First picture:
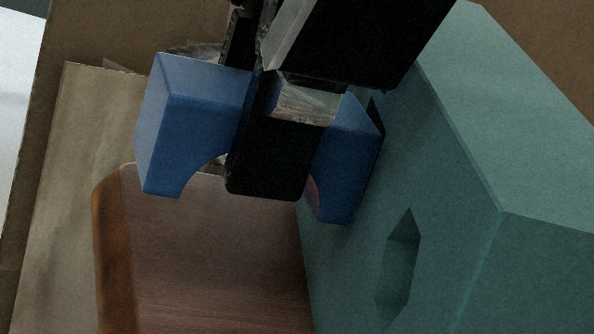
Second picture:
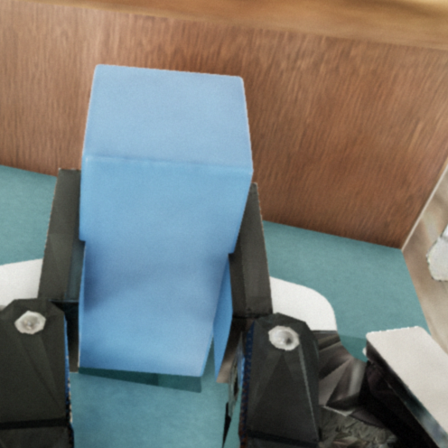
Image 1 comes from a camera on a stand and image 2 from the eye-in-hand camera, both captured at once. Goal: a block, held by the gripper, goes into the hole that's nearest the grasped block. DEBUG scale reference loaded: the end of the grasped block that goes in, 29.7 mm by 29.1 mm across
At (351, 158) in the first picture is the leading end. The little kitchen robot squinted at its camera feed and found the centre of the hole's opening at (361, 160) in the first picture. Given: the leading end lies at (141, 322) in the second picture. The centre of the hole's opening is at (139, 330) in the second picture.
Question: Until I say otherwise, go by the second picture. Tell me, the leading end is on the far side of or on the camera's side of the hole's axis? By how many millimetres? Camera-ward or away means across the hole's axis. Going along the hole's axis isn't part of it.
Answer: 0 mm
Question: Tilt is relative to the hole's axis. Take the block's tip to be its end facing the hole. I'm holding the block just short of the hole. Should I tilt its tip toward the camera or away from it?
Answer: Toward the camera.
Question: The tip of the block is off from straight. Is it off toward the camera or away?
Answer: away
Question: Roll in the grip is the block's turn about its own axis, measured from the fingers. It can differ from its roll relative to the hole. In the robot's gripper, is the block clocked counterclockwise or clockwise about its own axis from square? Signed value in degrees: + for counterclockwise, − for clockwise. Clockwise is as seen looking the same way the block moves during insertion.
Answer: -1
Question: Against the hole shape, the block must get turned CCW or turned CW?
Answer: CCW
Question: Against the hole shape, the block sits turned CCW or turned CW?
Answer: CW
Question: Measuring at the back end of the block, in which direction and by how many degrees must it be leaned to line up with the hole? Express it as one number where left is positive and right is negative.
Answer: -10°
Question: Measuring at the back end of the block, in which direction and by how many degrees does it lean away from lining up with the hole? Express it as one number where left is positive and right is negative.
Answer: +10°
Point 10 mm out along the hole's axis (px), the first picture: (329, 152)
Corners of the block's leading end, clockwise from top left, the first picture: (354, 92), (384, 136), (349, 227), (322, 177)
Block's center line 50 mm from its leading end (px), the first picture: (185, 128)
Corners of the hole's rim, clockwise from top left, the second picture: (82, 273), (194, 294), (201, 393), (74, 373)
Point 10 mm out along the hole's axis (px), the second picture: (150, 304)
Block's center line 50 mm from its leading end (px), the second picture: (162, 156)
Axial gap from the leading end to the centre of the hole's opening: 3 mm
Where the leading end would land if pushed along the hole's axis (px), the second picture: (137, 330)
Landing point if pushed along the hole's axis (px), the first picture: (361, 161)
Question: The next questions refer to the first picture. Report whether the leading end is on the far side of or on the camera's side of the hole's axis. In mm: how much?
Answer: 0 mm
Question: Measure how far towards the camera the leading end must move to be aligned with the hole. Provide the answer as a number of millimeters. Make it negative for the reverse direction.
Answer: 0
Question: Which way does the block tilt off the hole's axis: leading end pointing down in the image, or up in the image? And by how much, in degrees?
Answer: Up, 4°
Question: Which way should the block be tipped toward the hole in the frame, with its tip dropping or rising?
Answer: dropping
